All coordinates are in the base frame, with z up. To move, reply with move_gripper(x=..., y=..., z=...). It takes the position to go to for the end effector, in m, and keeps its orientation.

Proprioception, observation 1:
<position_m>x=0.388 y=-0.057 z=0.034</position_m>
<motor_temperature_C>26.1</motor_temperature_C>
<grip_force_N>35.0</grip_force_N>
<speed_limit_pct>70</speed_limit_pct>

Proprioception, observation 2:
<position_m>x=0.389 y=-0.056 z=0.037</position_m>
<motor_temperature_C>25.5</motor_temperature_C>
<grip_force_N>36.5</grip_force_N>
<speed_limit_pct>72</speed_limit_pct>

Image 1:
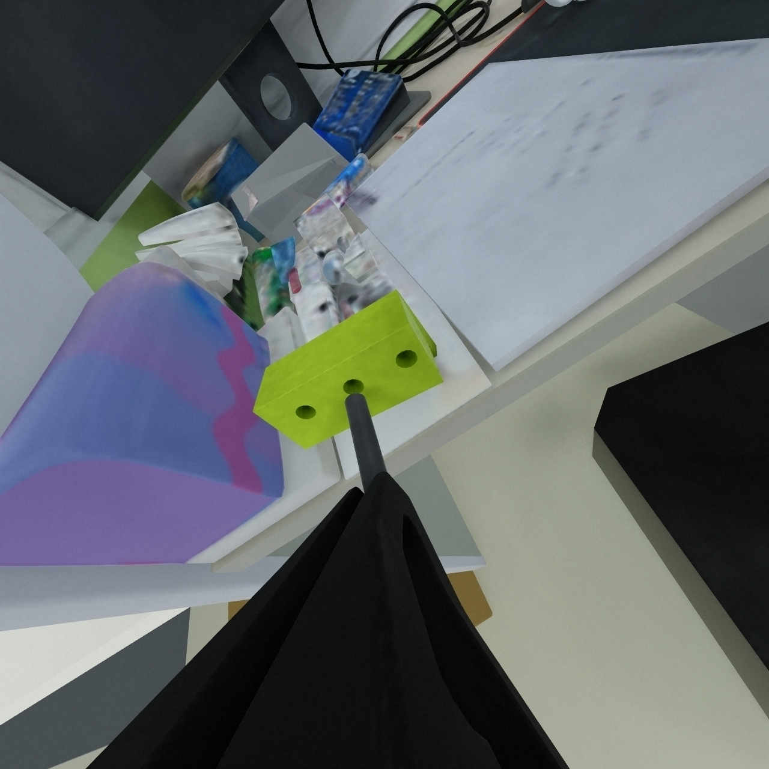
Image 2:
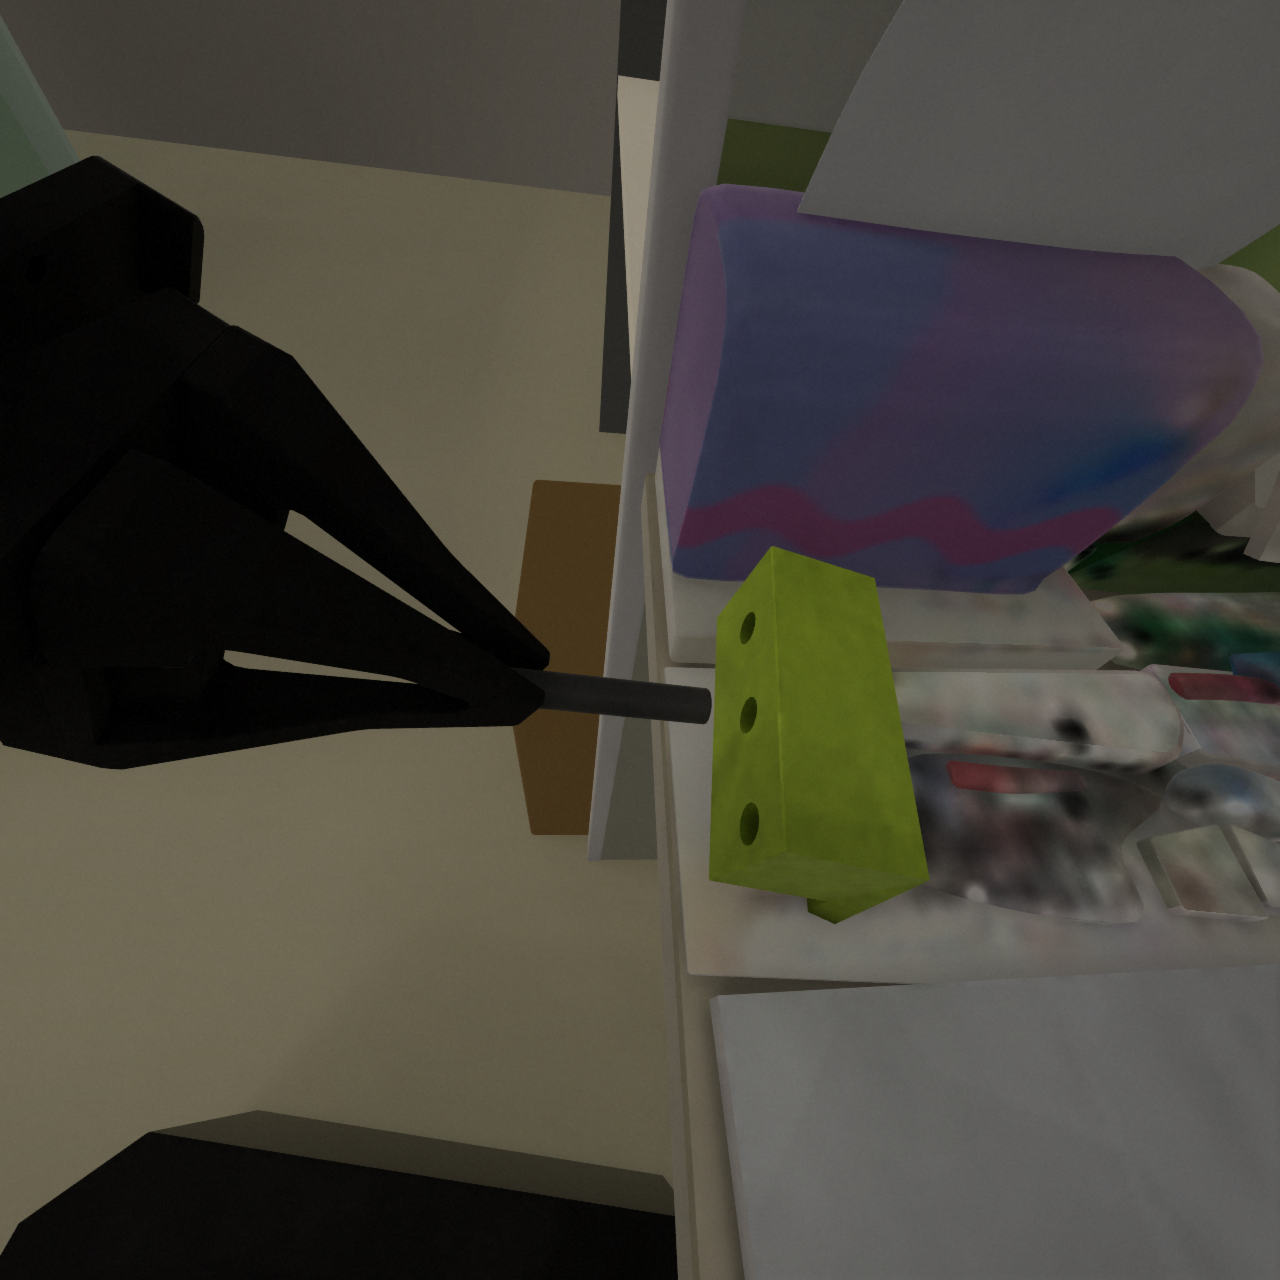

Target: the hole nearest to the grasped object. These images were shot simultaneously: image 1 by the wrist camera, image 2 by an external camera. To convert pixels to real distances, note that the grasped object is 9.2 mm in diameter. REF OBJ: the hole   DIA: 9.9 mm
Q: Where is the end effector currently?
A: x=0.389 y=-0.056 z=0.037

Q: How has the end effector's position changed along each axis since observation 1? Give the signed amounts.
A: x=0.001 y=0.001 z=0.003
